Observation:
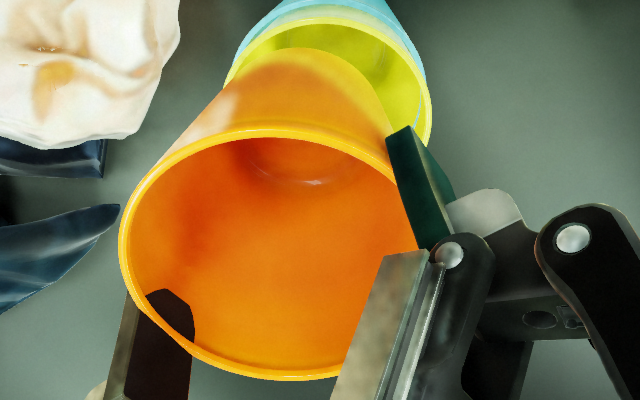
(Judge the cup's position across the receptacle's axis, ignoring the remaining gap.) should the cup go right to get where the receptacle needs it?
yes

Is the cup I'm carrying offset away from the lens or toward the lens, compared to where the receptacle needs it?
It's offset toward the lens.

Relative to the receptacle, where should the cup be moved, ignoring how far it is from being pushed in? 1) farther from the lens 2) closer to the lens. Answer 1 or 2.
1
